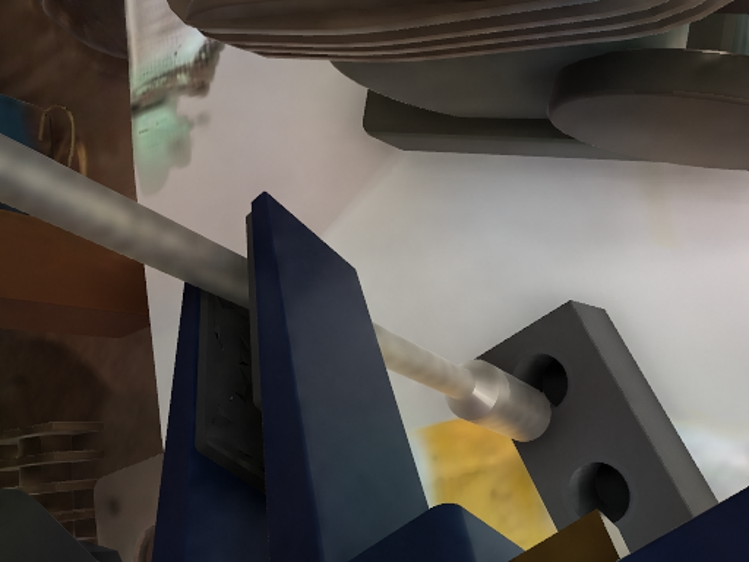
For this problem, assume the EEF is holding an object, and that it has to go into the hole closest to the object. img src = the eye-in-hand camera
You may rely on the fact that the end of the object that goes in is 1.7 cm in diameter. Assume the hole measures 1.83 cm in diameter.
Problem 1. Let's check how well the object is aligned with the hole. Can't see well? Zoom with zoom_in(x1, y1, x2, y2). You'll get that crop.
zoom_in(400, 350, 580, 530)
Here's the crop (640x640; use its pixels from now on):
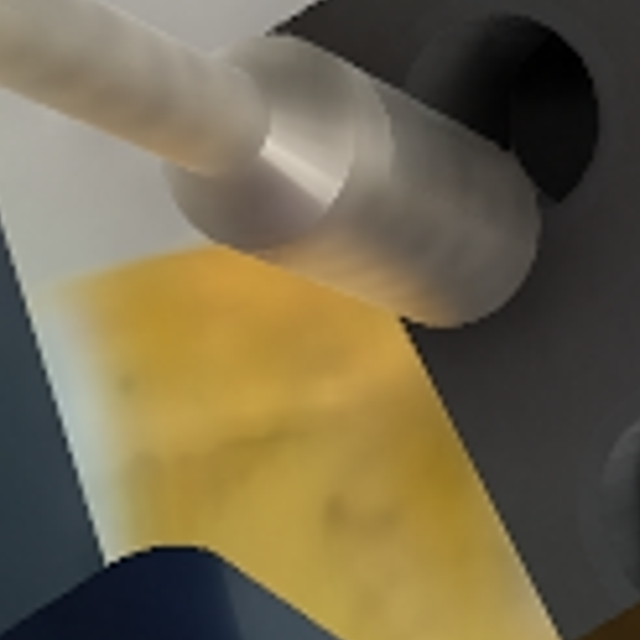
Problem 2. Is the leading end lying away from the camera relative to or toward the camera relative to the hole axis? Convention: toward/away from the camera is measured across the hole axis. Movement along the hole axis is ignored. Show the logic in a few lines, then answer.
Leading end at (448, 229), hole at (497, 117)
Gap along the axis ≈ 5.3 mm
Pushed straight in, it lands at (471, 227)
Its miss has a component of 34.1 px away from the camera
Scale that way ≈ 10.87 px/mm
Offset = 34.1 / 10.87 = 3.1 mm
So: away
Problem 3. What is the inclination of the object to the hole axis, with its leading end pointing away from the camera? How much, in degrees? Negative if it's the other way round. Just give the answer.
-1
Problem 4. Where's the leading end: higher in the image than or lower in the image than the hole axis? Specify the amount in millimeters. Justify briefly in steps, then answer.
Leading end at (448, 229), hole at (497, 117)
Gap along the axis ≈ 5.3 mm
Pushed straight in, it lands at (471, 227)
Its miss has a component of 108.7 px down in the image
Scale that way ≈ 11.59 px/mm
Offset = 108.7 / 11.59 = 9.4 mm
So: 9.4 mm lower
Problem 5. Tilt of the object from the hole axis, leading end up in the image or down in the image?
down
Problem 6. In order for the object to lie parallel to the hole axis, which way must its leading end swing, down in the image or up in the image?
up
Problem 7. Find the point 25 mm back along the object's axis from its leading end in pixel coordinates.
(319, 172)
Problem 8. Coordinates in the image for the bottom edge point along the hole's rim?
(505, 224)
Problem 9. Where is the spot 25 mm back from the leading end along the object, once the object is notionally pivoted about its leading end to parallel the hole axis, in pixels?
(326, 239)
